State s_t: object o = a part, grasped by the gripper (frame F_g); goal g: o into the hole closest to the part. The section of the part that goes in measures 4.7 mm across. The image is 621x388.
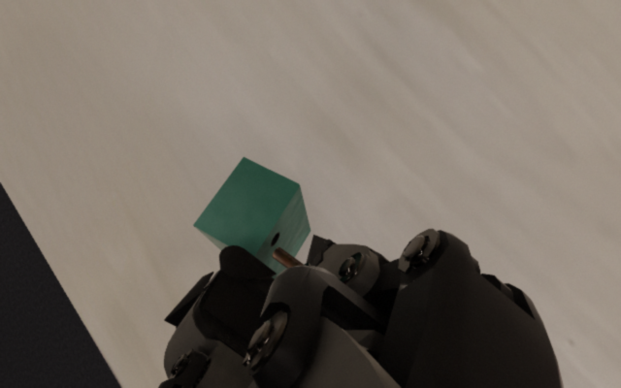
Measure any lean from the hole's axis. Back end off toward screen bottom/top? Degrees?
Toward screen bottom, 6°
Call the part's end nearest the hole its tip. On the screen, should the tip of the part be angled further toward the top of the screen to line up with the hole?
No
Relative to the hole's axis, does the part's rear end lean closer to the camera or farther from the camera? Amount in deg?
Farther, 2°
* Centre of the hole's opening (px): (275, 239)
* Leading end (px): (275, 251)
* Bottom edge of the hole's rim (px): (271, 245)
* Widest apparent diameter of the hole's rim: 14 px
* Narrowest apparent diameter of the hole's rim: 4 px
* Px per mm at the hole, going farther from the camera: 0.8
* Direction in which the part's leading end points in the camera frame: [-0.81, -0.53, 0.25]
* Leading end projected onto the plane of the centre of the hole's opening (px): (269, 248)
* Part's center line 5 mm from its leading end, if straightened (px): (286, 257)
